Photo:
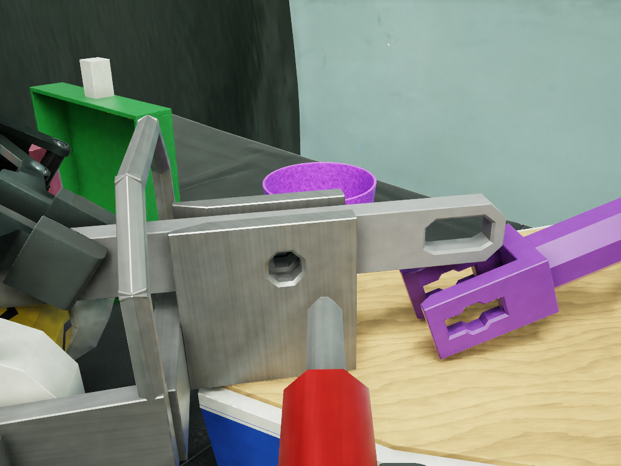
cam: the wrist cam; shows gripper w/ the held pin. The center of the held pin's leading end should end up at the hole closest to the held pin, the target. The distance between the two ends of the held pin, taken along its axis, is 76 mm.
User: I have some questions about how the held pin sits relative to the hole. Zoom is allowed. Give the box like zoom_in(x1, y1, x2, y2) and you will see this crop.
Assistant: zoom_in(180, 170, 420, 410)
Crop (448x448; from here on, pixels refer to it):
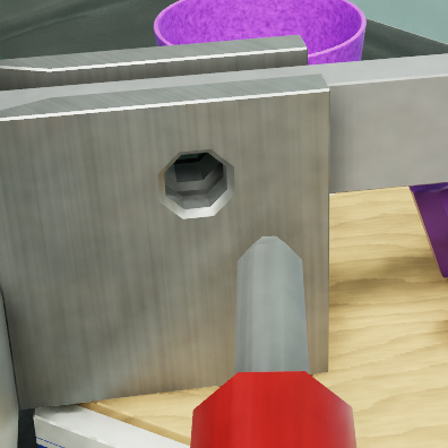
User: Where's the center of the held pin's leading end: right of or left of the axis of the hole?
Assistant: Right
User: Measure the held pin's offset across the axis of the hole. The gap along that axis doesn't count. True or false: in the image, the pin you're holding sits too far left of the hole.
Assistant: False
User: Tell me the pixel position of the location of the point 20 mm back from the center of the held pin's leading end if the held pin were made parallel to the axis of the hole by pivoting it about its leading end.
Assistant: [299, 344]
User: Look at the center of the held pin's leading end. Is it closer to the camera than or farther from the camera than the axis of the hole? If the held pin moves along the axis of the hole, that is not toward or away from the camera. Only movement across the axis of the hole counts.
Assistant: Closer
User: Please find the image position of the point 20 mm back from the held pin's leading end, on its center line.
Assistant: [271, 348]
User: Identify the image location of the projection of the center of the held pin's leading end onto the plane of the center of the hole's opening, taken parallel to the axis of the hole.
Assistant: [243, 165]
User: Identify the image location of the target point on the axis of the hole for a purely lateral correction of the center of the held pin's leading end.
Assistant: [216, 269]
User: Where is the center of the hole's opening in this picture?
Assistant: [197, 184]
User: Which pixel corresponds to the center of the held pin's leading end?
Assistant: [269, 249]
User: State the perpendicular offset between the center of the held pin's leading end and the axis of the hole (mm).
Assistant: 7.3
